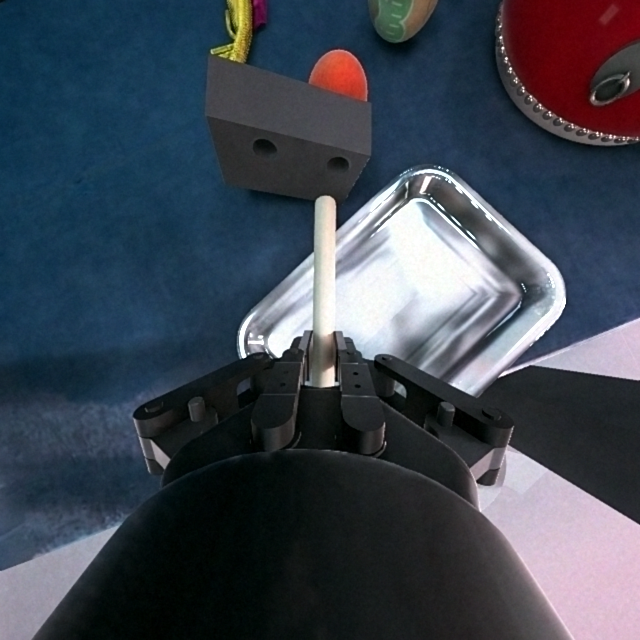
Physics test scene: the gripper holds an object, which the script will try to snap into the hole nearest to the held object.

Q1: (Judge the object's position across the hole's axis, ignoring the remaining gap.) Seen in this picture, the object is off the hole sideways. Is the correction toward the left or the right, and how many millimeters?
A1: Toward the right, 9 mm
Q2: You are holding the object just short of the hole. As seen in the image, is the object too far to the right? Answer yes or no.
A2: No
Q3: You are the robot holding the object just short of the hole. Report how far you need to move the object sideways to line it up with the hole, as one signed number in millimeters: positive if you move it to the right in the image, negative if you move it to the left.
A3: +9 mm
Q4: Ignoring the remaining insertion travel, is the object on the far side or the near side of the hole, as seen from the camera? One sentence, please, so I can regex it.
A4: It is on the far side.
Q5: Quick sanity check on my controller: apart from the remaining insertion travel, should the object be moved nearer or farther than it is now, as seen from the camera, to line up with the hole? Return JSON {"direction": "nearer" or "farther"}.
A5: {"direction": "nearer"}
